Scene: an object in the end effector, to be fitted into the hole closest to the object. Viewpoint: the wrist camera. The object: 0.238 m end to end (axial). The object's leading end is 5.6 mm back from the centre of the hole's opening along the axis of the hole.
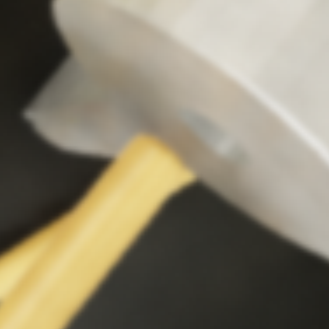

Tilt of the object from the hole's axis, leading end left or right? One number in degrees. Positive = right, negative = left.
0

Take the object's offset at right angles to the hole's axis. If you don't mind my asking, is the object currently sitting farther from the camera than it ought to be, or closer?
closer
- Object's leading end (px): (164,149)
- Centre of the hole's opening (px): (214,137)
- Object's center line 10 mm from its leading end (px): (108,218)
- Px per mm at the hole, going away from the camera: 2.1
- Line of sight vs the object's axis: 78°
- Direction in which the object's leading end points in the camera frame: [0.62, -0.78, 0.01]
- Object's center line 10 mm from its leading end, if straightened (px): (108,218)
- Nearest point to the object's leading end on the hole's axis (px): (184,175)
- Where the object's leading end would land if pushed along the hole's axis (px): (195,110)
